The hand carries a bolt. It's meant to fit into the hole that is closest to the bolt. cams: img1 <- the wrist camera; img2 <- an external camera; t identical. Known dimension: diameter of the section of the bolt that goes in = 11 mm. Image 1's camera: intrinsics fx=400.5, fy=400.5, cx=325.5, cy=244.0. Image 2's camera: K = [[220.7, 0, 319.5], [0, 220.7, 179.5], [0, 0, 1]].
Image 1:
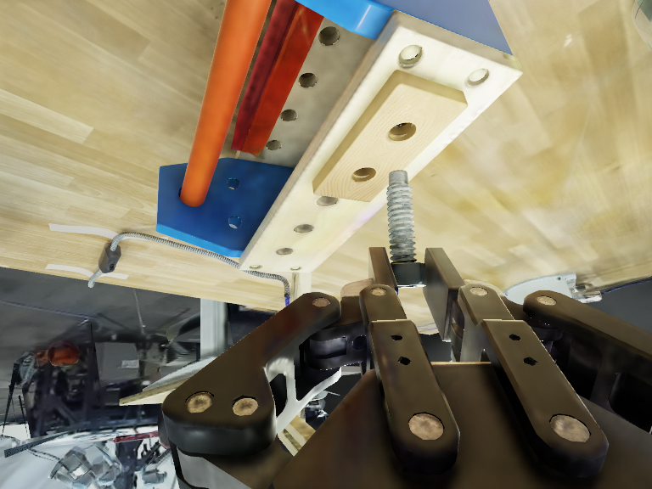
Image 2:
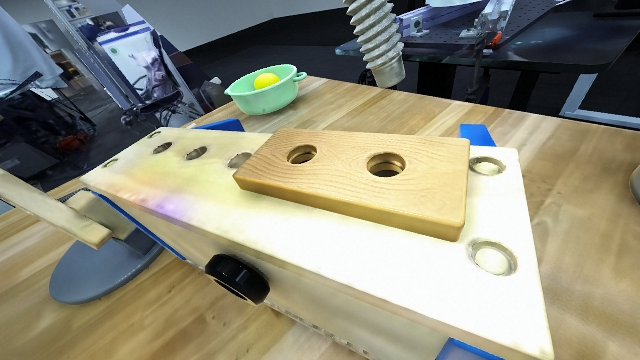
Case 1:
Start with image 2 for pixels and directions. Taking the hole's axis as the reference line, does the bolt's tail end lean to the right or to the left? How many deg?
Left, 15.4°
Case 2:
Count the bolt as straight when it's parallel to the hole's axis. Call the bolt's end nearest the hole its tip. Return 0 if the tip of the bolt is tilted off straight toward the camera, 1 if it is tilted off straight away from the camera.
0
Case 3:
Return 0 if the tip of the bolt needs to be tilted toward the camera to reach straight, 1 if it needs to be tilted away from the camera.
1
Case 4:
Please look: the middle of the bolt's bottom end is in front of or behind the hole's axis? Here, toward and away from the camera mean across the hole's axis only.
Behind
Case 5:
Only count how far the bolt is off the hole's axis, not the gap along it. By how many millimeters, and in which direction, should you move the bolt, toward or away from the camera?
8.9 mm toward the camera
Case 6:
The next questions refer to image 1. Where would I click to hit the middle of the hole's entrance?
[402, 132]
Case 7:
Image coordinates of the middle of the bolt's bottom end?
[397, 172]
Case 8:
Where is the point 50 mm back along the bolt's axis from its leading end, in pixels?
[404, 284]
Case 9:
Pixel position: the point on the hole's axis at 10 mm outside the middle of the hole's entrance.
[406, 149]
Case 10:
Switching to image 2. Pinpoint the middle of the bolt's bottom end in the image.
[391, 82]
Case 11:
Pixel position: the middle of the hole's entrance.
[385, 163]
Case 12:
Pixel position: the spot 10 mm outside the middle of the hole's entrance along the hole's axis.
[384, 140]
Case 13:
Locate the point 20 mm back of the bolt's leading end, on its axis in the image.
[369, 9]
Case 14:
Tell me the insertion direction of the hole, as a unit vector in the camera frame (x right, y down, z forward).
[0.23, 0.72, 0.66]
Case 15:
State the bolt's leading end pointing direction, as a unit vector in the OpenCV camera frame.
[0.46, 0.72, 0.52]
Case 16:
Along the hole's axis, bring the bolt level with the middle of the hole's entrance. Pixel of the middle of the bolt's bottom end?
[392, 148]
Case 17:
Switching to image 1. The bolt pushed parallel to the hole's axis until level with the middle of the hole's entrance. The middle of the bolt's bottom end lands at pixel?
[386, 128]
